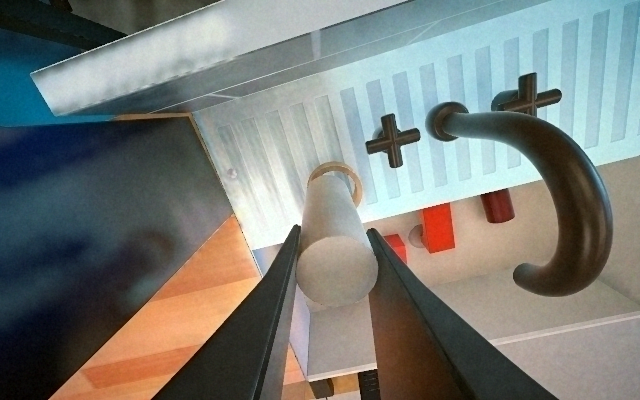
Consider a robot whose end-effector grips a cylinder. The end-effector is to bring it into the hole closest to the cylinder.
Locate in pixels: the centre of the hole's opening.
[334, 193]

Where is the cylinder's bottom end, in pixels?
[327, 195]

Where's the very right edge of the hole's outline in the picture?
[357, 190]

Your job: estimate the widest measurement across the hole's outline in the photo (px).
45 px

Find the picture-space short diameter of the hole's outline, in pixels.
43 px

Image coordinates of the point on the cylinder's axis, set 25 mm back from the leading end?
[328, 208]

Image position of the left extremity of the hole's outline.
[312, 195]

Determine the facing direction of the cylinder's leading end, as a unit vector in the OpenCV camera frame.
[-0.01, -0.32, 0.95]

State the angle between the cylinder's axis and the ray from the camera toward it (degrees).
18.1°

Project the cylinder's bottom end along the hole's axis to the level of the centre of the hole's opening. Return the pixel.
[326, 191]

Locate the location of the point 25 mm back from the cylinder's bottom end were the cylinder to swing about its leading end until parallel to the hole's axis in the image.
[328, 209]

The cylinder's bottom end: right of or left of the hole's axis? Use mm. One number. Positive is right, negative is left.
-5

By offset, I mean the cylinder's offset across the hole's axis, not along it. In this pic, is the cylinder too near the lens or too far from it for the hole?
Too near

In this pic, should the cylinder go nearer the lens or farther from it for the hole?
Farther

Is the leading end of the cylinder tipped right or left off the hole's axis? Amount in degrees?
Left, 0.9°
